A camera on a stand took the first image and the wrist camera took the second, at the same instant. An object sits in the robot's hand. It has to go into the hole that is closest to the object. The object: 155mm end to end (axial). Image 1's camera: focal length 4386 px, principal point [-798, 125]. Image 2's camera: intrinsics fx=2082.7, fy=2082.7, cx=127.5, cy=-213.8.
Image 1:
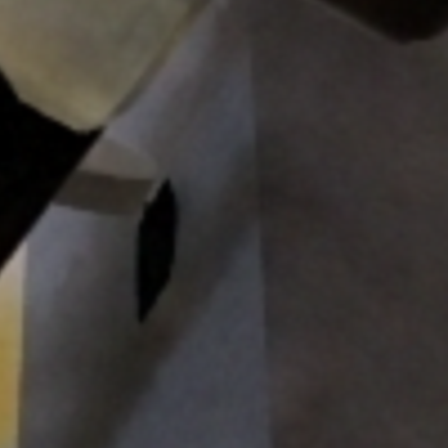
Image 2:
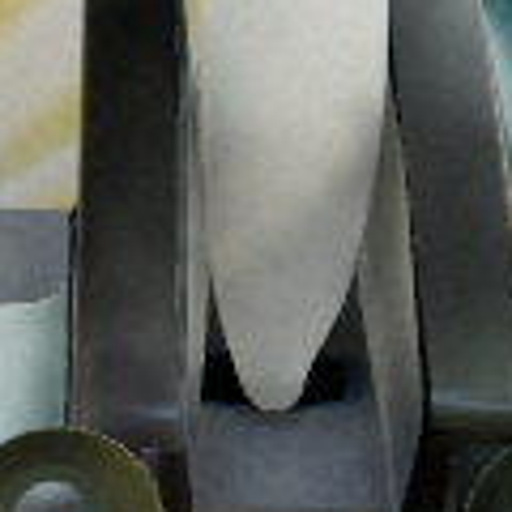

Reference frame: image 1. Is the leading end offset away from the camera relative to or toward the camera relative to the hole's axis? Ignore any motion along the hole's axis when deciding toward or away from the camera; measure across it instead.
Toward

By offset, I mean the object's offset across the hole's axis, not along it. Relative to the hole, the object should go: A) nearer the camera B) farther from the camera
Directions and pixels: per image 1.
B

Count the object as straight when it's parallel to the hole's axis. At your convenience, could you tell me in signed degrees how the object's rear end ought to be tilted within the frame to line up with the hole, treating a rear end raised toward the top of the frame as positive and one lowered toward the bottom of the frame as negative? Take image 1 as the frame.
+4°

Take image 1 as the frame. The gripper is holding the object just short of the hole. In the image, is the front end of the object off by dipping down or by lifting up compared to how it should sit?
up

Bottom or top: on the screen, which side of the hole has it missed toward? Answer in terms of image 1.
top
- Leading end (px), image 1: [147, 190]
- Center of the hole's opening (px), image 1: [156, 245]
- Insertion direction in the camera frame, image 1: [0.91, 0.42, 0.03]
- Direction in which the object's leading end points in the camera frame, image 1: [0.94, 0.35, -0.03]
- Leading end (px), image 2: [271, 396]
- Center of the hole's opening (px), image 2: [267, 382]
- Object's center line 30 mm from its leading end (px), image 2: [291, 73]
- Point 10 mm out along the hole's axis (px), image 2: [271, 294]
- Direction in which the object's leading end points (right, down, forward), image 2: [-0.01, 0.85, 0.53]
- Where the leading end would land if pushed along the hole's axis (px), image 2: [271, 412]
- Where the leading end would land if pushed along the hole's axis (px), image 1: [180, 205]
